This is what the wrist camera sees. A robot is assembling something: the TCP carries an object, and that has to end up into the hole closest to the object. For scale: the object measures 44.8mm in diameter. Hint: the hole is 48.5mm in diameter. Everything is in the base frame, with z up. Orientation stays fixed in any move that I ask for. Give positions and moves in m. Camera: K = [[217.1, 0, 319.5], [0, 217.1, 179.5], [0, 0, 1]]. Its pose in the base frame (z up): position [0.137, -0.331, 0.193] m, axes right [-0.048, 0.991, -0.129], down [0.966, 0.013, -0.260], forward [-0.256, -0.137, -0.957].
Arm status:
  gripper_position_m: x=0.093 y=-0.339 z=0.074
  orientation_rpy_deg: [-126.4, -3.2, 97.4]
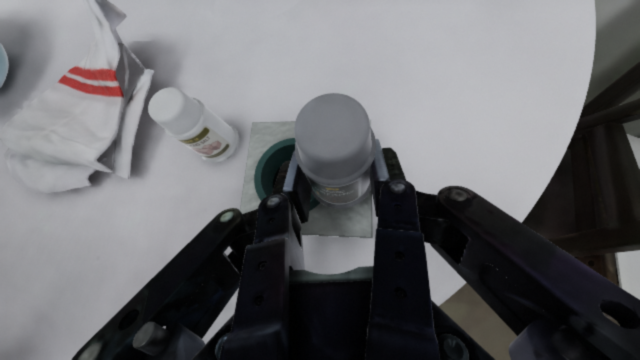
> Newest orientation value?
[-126.4, -3.2, 97.4]
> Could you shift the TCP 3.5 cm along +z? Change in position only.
x=0.000 y=0.000 z=0.035
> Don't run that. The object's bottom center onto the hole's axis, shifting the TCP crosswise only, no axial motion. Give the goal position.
x=0.091 y=-0.374 z=0.074
